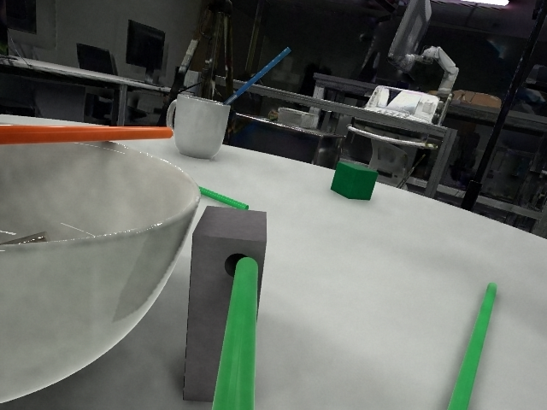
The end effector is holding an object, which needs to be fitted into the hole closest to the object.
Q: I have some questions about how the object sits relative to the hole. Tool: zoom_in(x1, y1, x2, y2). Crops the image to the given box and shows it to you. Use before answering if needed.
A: zoom_in(190, 230, 290, 330)
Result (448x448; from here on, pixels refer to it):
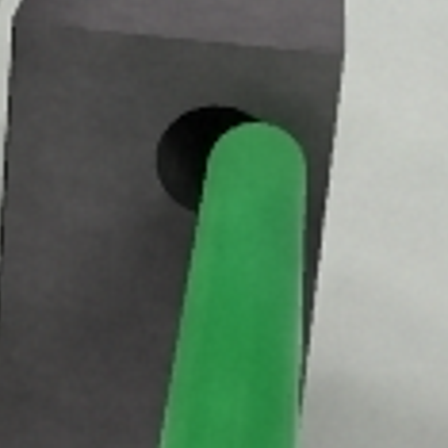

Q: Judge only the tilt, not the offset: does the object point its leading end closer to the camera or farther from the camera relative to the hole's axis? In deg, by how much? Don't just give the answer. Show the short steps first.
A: Leading end at (256, 168)
30 mm back along its center line: (239, 359)
If it were straight, that would be at (234, 378)
The difference has a component of 19.2 px closer to the camera
At about 13.44 px/mm, that's 19.2 / 13.44 = 1.4 mm
Its rear end leans asin(1.4 / 30) = 3° that way, so its leading end points farther from the camera
Answer: 3° farther
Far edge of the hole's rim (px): (210, 216)
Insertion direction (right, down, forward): [-0.02, -0.29, 0.96]
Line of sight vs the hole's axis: 27°
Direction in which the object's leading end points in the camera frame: [-0.03, -0.25, 0.97]

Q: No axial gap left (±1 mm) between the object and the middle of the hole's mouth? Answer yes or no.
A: Yes
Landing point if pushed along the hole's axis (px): (256, 165)
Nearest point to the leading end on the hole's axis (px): (216, 164)
